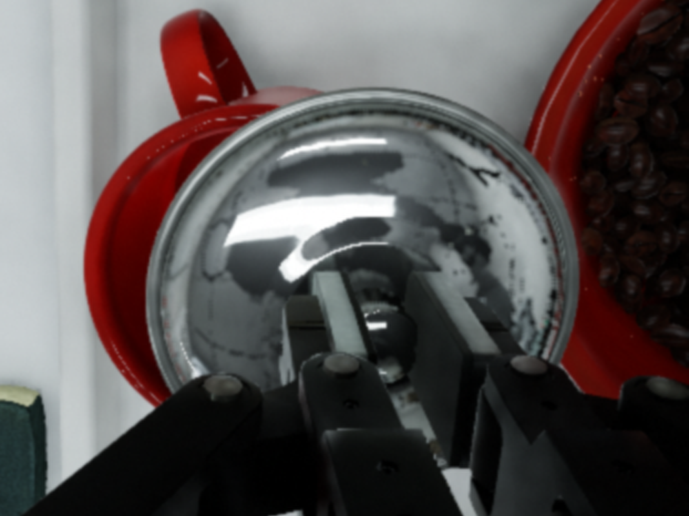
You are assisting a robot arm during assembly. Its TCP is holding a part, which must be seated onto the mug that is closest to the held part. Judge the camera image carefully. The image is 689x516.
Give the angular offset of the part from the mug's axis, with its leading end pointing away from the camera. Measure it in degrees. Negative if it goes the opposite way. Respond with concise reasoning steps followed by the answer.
Leading end at (360, 300)
20 mm back along its center line: (377, 340)
If it were straight, that would be at (359, 337)
The difference has a component of 0.0 px away from the camera
At about 4.64 px/mm, that's 0.0 / 4.64 = 0.0 mm
Its rear end leans asin(0.0 / 20) = 0° that way
So: 0
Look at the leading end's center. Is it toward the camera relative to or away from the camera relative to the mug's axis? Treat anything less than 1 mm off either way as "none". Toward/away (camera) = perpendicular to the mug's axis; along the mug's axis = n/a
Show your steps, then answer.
Leading end at (360, 300), mug at (257, 286)
Gap along the axis ≈ 17.1 mm
Pushed straight on, it lands at (360, 274)
Its miss has a component of 32.4 px toward the camera
Scale that way ≈ 3.83 px/mm
Offset = 32.4 / 3.83 = 8.5 mm
So: toward
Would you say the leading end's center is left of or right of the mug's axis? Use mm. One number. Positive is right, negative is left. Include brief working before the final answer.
Leading end at (360, 300), mug at (257, 286)
Gap along the axis ≈ 17.1 mm
Pushed straight on, it lands at (360, 274)
Its miss has a component of 99.0 px right
Scale that way ≈ 4.11 px/mm
Offset = 99.0 / 4.11 = 24.1 mm
So: +24.1
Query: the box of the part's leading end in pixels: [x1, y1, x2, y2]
[146, 86, 573, 483]
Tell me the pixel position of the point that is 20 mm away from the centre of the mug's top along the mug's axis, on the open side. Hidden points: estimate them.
(246, 317)
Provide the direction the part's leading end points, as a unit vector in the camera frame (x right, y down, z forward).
[-0.02, -0.30, 0.96]
